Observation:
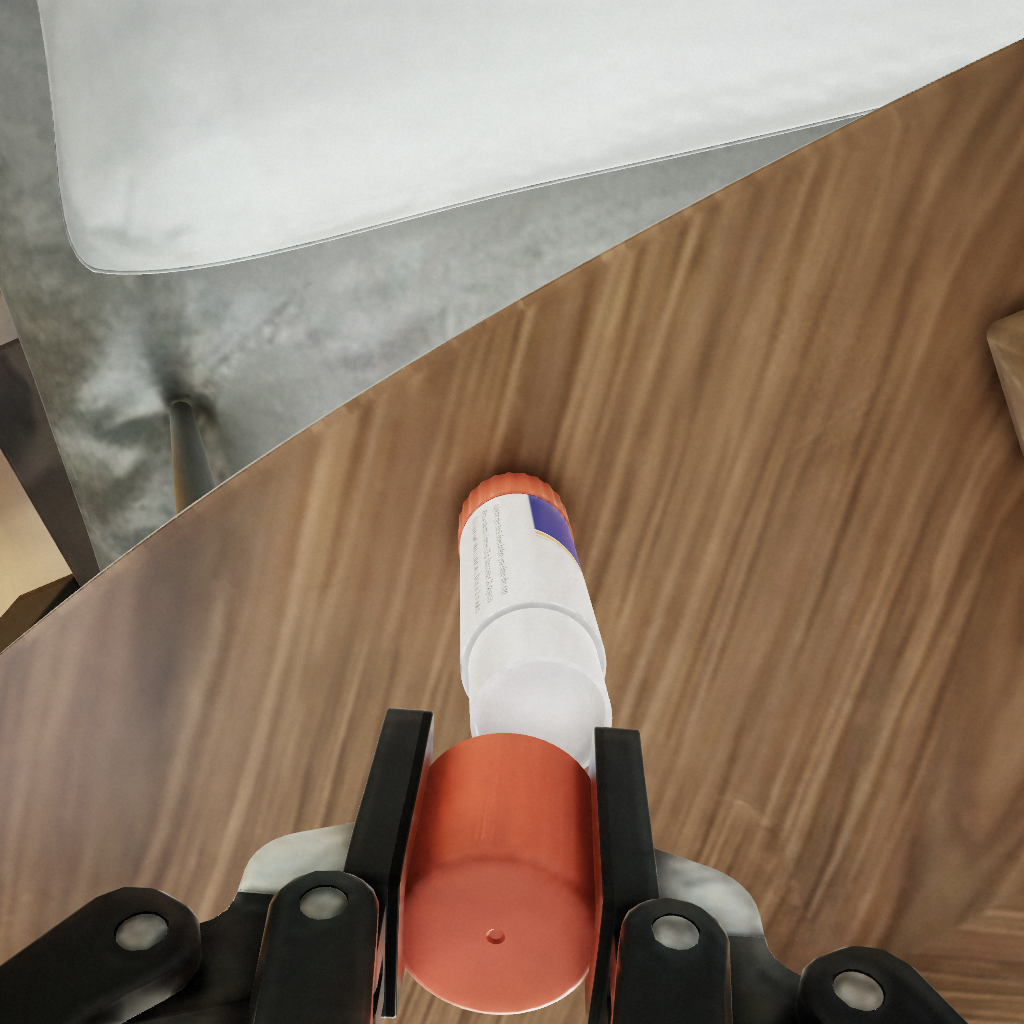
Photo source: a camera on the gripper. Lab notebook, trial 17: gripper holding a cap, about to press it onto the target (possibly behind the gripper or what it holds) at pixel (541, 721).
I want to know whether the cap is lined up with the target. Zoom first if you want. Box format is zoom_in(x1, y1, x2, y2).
zoom_in(290, 540, 760, 1010)
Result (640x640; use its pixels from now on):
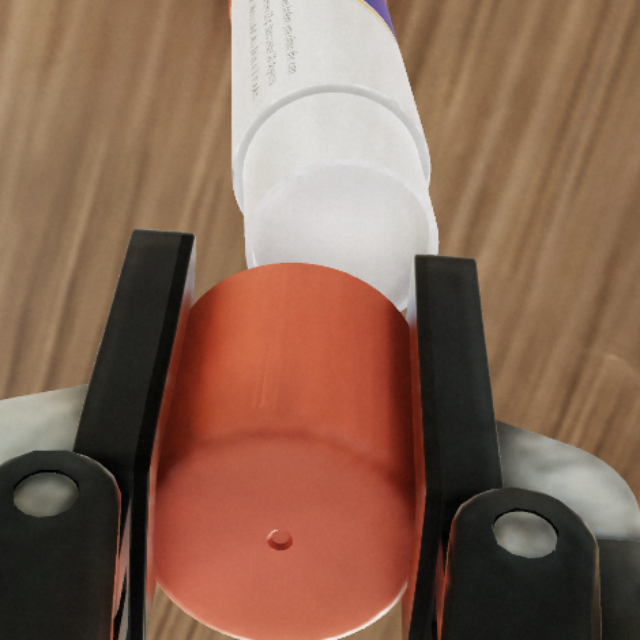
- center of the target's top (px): (342, 246)
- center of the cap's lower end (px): (296, 367)
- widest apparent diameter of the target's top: 194 px
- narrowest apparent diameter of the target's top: 170 px
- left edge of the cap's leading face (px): (174, 373)
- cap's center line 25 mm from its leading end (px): (280, 534)
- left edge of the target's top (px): (244, 258)
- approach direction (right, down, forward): [-0.05, -0.32, 0.95]
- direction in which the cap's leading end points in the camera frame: [0.06, -0.37, 0.93]
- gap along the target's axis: 19.0 mm
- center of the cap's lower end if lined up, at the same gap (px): (355, 334)
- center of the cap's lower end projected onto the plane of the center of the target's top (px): (289, 276)

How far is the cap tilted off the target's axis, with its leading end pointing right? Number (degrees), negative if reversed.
6

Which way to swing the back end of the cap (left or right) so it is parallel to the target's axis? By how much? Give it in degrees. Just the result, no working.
right, 6°

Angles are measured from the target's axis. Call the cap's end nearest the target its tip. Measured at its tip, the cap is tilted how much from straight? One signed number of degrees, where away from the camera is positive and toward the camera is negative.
-2°

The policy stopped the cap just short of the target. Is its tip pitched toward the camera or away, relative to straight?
Its tip is pitched toward the camera.

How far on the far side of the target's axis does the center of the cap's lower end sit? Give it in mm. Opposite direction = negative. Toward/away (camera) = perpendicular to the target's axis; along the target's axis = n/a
3.2

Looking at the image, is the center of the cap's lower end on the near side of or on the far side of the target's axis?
far side
